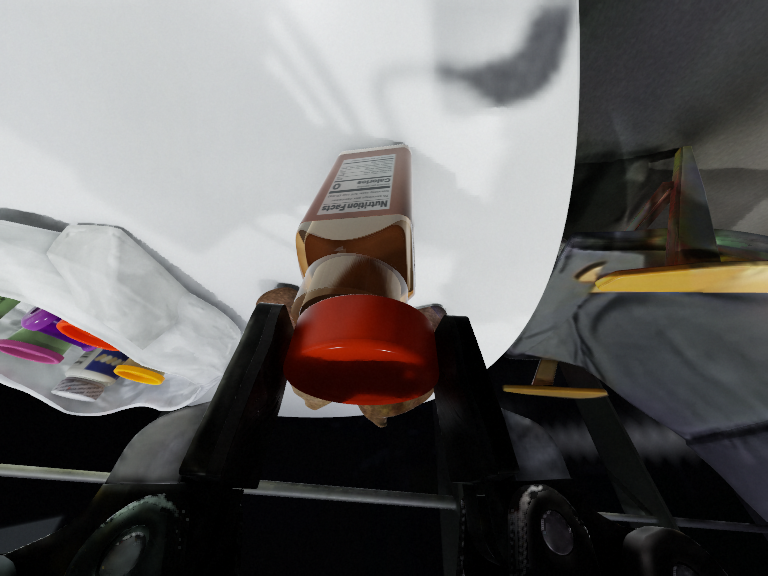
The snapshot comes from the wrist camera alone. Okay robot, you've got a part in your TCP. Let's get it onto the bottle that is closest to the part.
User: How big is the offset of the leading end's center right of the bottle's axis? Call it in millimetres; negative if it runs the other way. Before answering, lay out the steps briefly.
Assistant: Leading end at x=366, y=337, bottle at x=349, y=325
Gap along the axis ≈ 2.8 mm
Pushed straight on, it lands at x=367, y=330
Its miss has a component of 17.7 px right
Scale that way ≈ 2.99 px/mm
Offset = 17.7 / 2.99 = 5.9 mm
=> +5.9
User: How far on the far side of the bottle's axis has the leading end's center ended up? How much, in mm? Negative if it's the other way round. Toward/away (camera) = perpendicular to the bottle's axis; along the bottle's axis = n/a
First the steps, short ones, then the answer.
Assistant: Leading end at x=366, y=337, bottle at x=349, y=325
Gap along the axis ≈ 2.8 mm
Pushed straight on, it lands at x=367, y=330
Its miss has a component of 1.9 px farther from the camera
Scale that way ≈ 1.55 px/mm
Offset = 1.9 / 1.55 = 1.2 mm
=> +1.2
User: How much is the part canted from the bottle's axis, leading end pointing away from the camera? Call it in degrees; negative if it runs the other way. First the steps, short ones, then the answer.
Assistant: If it were straight, the part would be seen about 61° from end-on
It's seen about 60° from end-on
Its tail end leans 61 - 60 = 1° closer to the camera, so its leading end points farther from the camera
=> +1
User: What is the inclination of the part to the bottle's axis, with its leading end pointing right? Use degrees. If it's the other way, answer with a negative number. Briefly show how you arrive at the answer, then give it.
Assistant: Leading end at x=366, y=337
10 mm back along its center line: x=364, y=366
If it were straight, that would be at x=362, y=367
The difference has a component of 1.8 px right
At about 3.32 px/mm, that's 1.8 / 3.32 = 0.5 mm
Its tail end leans asin(0.5 / 10) = 3° that way, so its leading end points left
=> -3
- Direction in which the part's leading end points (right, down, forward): [0.01, -0.74, 0.67]
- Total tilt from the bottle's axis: 3°
